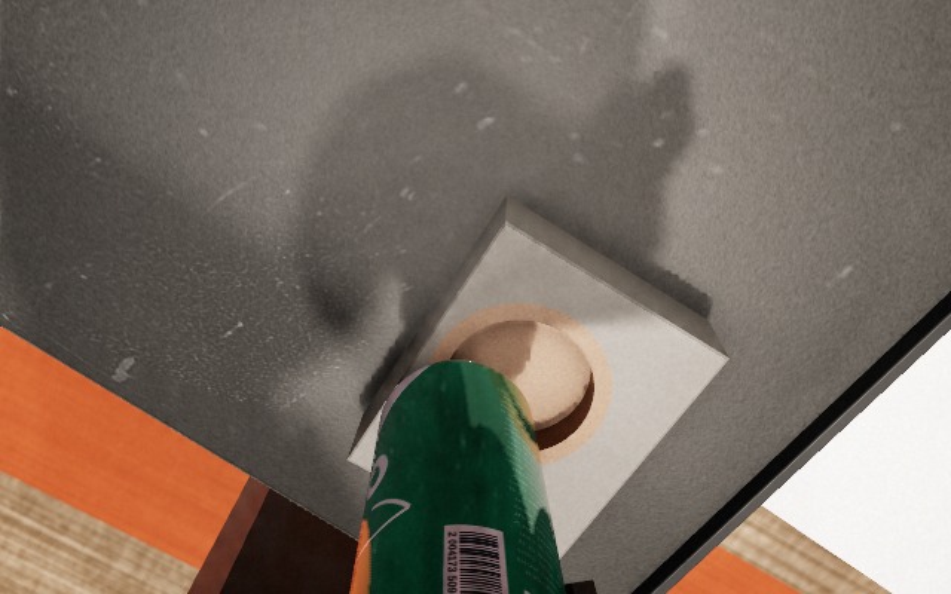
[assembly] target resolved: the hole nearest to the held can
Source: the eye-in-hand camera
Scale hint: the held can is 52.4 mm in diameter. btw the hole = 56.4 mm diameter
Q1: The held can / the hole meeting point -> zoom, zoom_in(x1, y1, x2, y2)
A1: zoom_in(250, 104, 740, 594)
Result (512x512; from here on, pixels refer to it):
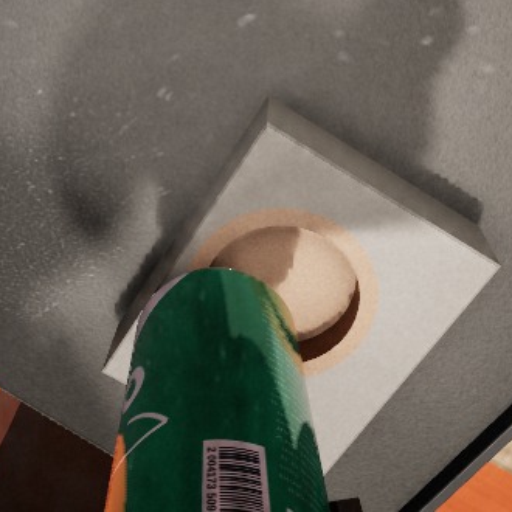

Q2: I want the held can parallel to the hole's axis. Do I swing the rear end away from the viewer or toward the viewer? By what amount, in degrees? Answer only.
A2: 1 deg away

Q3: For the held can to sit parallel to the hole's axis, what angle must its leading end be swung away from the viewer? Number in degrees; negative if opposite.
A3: -1
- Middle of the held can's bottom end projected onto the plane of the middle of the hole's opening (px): (220, 296)

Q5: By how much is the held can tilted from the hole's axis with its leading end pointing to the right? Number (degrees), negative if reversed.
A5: -4

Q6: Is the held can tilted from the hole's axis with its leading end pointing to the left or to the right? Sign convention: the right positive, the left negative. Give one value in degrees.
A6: -4
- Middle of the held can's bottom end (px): (216, 328)
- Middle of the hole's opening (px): (280, 297)
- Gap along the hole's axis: 22 mm
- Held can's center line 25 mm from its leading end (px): (216, 369)
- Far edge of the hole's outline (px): (275, 364)
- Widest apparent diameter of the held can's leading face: 140 px
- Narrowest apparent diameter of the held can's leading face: 123 px

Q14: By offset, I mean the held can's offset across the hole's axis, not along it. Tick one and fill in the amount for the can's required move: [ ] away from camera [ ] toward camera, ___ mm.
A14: Toward camera, 1 mm

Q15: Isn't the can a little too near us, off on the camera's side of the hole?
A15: No
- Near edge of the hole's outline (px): (286, 225)
